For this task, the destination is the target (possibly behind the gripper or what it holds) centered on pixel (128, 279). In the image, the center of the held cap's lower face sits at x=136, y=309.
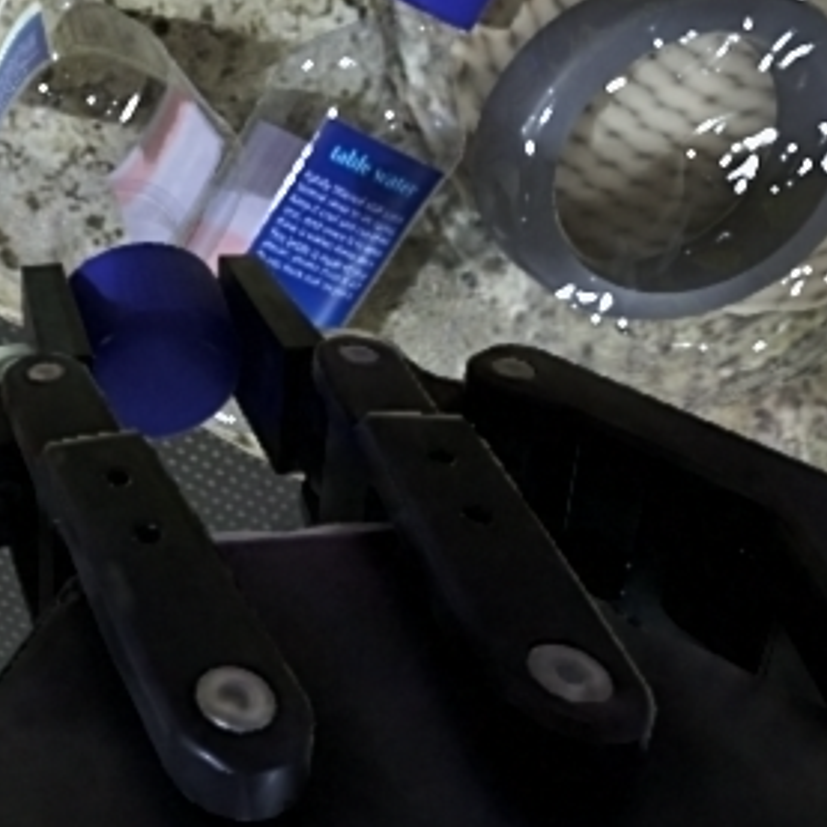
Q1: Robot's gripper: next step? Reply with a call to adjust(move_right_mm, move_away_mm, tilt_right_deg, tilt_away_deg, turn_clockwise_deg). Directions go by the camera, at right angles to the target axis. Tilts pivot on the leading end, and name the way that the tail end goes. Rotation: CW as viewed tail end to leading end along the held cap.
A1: adjust(0.1, -0.2, 0, -14, 0)

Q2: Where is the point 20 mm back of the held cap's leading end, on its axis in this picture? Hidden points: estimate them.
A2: x=158, y=388

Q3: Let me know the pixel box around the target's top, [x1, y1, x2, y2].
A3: [64, 219, 192, 335]

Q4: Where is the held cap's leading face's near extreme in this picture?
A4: x=118, y=244

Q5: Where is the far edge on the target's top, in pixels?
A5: x=143, y=334

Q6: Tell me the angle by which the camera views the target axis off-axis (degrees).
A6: 27°

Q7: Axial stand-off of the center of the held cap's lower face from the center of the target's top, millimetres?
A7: 12.3 mm

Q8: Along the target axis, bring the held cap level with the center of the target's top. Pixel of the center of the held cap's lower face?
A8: x=128, y=280
